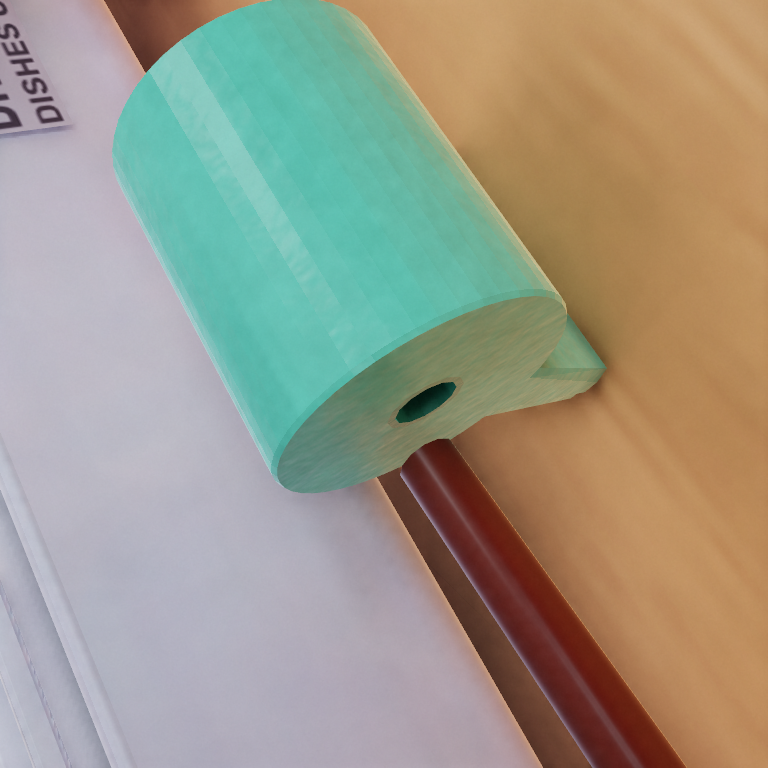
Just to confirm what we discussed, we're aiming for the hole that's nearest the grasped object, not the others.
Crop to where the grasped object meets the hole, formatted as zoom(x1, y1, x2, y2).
zoom(260, 270, 680, 690)
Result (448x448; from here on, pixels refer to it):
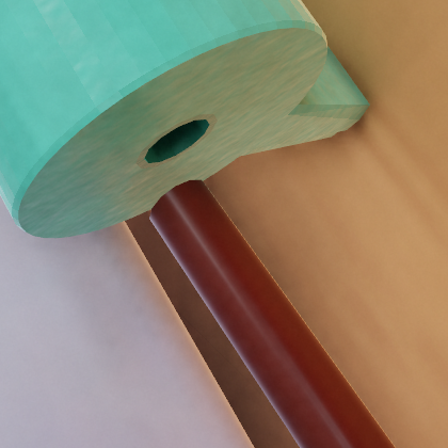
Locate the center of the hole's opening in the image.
(177, 141)
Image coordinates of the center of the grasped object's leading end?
(177, 201)
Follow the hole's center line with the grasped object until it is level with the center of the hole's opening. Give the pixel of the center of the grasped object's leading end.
(153, 161)
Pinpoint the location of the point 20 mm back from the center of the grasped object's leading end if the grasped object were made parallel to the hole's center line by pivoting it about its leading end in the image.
(287, 383)
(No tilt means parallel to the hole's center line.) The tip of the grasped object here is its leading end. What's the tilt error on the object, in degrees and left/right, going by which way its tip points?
3.4° left
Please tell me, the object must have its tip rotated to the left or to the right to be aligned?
To the right.
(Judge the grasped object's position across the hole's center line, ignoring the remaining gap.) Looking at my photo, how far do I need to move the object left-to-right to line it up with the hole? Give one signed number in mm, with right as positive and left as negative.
+3 mm
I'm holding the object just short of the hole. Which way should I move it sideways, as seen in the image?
Right.
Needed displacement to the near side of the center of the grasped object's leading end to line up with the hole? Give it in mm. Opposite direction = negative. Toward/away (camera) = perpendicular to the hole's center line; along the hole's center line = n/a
2
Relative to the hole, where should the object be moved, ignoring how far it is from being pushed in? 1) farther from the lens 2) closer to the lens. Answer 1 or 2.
2
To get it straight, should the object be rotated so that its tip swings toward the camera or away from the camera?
Toward the camera
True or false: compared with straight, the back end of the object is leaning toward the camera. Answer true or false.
true
